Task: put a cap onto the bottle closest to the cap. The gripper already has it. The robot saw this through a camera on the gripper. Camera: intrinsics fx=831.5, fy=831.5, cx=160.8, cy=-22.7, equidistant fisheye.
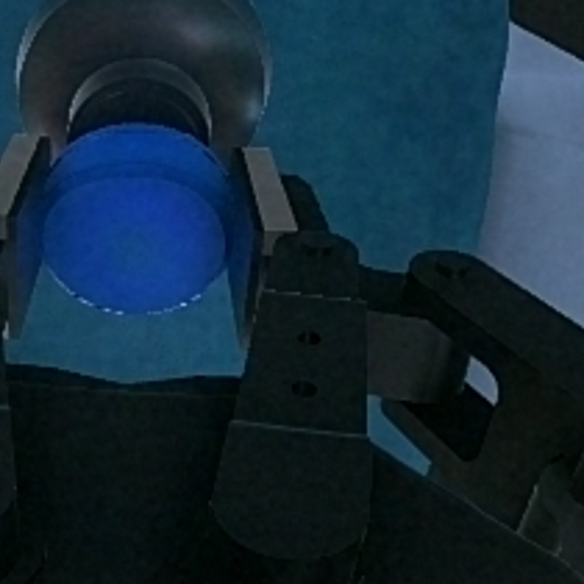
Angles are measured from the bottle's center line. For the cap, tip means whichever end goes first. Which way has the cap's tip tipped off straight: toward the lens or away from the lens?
Toward the lens, by 7°.
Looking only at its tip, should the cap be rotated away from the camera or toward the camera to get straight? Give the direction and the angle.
Away from the camera, 7°
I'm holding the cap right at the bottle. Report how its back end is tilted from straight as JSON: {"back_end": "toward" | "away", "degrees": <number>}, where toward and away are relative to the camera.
{"back_end": "away", "degrees": 7}
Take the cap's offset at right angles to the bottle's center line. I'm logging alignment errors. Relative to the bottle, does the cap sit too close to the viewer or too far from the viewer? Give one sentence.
It sits too far from the viewer.
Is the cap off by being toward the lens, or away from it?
Away from the lens, 7 mm.
